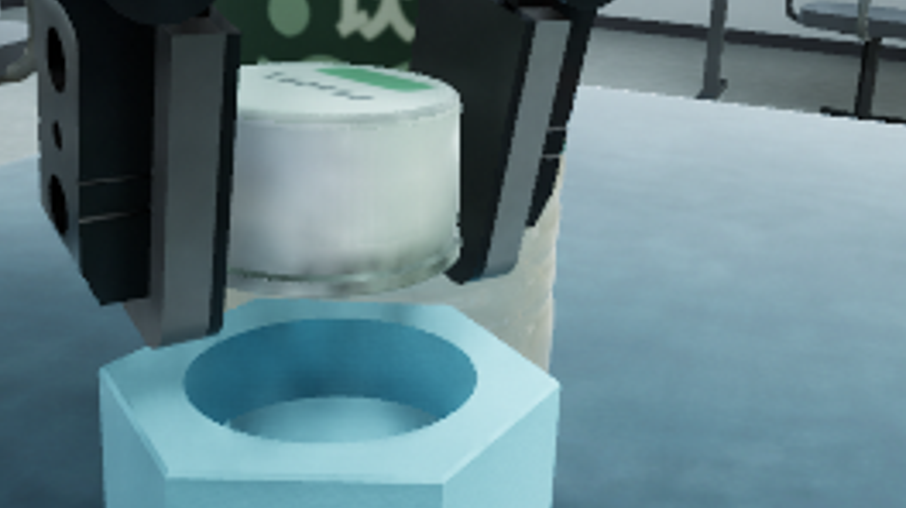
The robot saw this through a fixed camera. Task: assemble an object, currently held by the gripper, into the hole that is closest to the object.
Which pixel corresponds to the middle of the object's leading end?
(321, 248)
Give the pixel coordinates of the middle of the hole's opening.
(334, 373)
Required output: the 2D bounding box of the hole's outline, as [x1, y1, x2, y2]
[183, 318, 477, 444]
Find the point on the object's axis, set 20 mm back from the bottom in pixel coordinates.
(322, 86)
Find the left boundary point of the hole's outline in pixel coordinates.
(184, 376)
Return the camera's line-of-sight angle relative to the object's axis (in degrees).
71 deg
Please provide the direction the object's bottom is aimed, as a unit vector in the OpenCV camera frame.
[-0.07, 0.96, 0.28]
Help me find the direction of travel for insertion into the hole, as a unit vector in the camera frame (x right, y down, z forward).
[-0.08, 0.96, 0.28]
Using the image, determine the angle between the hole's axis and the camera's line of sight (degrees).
65 deg
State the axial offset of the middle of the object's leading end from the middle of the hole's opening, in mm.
16 mm
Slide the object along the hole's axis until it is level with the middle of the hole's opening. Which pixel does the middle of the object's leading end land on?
(320, 365)
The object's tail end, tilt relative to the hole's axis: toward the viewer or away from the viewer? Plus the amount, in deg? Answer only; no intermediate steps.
0 deg
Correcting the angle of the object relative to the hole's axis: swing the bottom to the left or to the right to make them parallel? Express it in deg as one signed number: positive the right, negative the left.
0
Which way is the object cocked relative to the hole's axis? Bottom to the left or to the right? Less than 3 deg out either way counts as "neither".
neither
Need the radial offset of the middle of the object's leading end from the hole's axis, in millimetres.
3 mm
